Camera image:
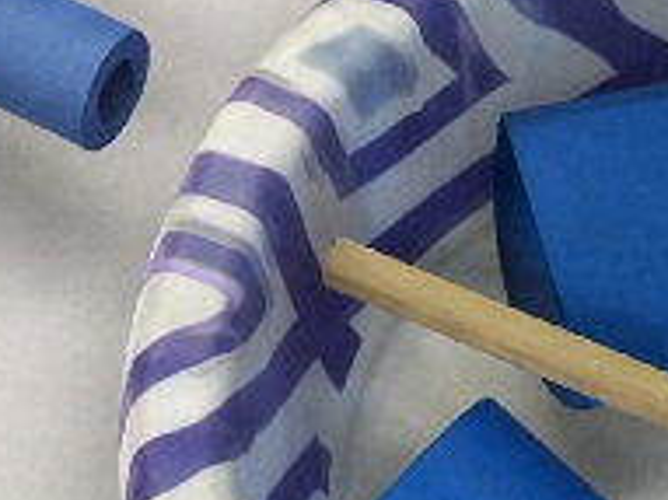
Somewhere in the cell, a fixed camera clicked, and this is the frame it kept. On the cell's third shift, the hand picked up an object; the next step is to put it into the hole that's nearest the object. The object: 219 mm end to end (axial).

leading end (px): x=332, y=260
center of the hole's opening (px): x=116, y=91
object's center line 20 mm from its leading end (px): x=485, y=325
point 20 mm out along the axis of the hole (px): x=265, y=162
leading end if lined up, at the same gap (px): x=350, y=202
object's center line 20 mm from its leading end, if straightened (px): x=486, y=335

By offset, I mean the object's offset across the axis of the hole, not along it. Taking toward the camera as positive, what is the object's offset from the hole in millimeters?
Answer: -3 mm

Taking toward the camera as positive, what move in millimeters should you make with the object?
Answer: 3 mm

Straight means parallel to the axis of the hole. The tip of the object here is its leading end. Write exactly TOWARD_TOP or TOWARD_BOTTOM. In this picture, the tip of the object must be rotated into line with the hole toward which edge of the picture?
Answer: TOWARD_TOP

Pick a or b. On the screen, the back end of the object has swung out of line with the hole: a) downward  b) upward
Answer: b

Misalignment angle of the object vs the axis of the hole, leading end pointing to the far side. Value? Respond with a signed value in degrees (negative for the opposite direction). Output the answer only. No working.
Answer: +6

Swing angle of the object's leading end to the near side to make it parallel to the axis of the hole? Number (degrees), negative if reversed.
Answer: +6
